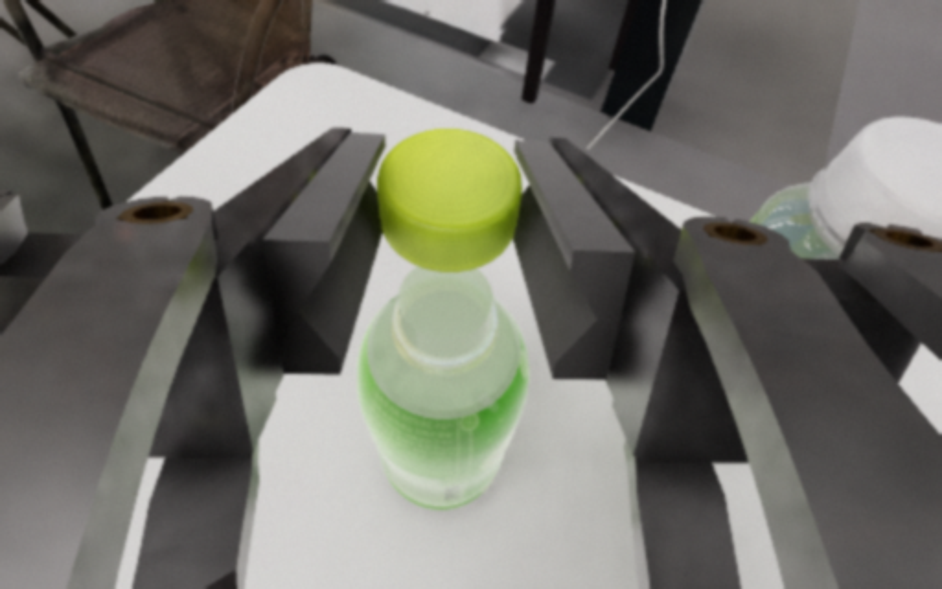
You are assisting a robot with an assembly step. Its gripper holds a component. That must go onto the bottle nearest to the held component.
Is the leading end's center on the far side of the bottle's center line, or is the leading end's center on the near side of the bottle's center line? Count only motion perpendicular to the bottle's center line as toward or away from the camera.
far side
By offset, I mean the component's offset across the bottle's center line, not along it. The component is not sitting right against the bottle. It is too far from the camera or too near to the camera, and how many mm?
Too far from the camera, by 3 mm.
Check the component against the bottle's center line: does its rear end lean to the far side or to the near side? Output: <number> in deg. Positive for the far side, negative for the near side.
+0.1
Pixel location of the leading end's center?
(449, 216)
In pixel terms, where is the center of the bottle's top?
(445, 296)
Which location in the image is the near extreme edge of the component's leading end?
(447, 272)
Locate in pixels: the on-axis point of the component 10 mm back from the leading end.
(450, 184)
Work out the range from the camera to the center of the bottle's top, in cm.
13.9 cm
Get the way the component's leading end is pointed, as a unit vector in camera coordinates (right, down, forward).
[-0.06, 0.52, 0.85]
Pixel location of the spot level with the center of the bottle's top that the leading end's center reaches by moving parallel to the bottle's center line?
(446, 287)
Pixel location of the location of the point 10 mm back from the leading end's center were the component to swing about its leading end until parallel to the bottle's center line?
(450, 184)
